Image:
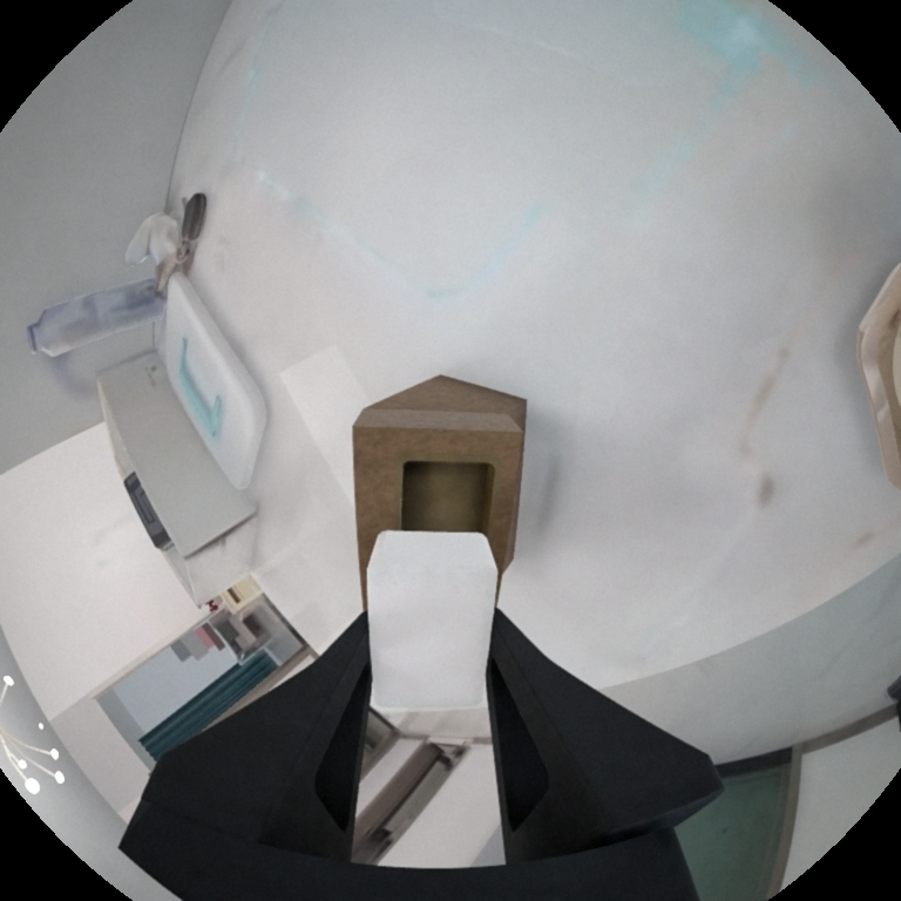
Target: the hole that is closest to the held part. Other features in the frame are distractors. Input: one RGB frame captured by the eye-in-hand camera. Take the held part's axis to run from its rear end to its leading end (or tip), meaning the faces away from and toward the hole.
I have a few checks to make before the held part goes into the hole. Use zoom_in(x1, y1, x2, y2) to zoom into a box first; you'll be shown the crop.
zoom_in(220, 320, 560, 660)
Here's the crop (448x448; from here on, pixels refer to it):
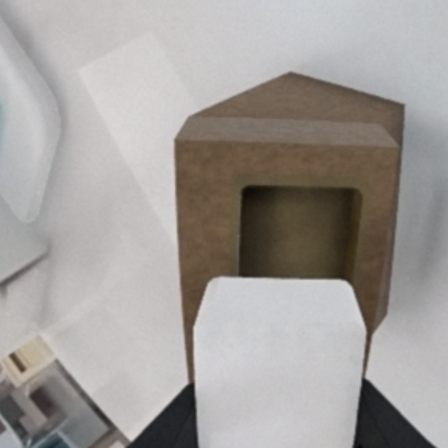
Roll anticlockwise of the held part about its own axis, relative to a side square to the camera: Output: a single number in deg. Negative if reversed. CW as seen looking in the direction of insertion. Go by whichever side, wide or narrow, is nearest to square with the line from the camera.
-0.6
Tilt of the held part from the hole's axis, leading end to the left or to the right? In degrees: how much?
Right, 1.0°
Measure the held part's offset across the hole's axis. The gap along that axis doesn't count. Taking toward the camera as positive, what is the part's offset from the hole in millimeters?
-6.3 mm
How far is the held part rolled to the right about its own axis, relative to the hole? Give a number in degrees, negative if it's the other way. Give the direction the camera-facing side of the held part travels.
-0.6
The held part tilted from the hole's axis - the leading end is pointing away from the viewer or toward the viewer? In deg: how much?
Away, 9.3°
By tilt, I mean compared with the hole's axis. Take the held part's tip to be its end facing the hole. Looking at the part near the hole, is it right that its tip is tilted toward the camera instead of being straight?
No
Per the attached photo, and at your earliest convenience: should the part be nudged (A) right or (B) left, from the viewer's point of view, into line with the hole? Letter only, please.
A
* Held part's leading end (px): [275, 375]
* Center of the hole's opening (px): [294, 272]
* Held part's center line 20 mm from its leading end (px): [274, 425]
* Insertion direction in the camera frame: [-0.07, -0.34, 0.94]
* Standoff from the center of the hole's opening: 38.4 mm
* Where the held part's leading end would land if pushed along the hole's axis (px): [272, 290]
